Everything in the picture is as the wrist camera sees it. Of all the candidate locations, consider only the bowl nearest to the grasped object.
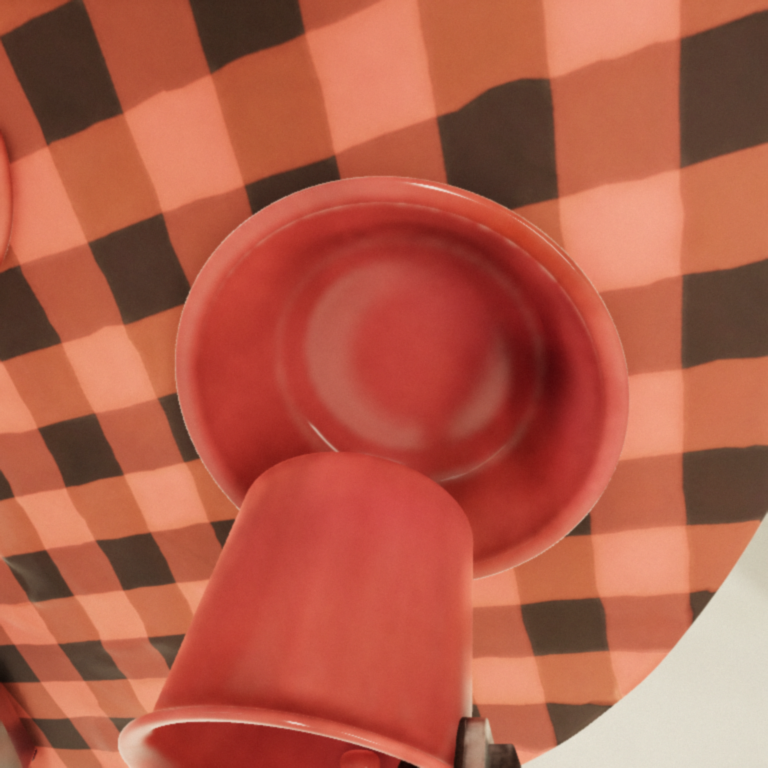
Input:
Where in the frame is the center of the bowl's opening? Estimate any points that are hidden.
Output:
(386, 417)

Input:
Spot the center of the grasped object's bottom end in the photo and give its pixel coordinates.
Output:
(358, 525)

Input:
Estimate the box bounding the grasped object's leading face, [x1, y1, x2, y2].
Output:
[250, 448, 469, 586]

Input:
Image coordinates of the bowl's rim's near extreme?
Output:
(459, 207)

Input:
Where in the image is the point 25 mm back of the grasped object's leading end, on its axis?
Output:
(344, 590)

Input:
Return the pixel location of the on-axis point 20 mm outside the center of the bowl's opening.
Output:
(375, 447)

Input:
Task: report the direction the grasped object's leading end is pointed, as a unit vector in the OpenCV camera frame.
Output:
[0.14, -0.64, 0.76]

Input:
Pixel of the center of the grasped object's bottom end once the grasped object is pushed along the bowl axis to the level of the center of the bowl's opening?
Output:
(370, 488)

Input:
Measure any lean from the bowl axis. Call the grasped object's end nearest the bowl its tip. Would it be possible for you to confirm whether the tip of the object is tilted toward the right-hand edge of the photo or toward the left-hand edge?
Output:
It is tilted toward the left-hand edge.

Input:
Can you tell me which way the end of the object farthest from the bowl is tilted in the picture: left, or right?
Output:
Right

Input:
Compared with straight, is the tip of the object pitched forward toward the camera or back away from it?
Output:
The tip is pitched forward toward the camera.

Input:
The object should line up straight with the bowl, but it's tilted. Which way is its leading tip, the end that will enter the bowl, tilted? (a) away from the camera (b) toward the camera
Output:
b

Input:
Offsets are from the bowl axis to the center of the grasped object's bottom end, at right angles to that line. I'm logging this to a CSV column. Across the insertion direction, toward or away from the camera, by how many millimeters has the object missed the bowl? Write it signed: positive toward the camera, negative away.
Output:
-32.5
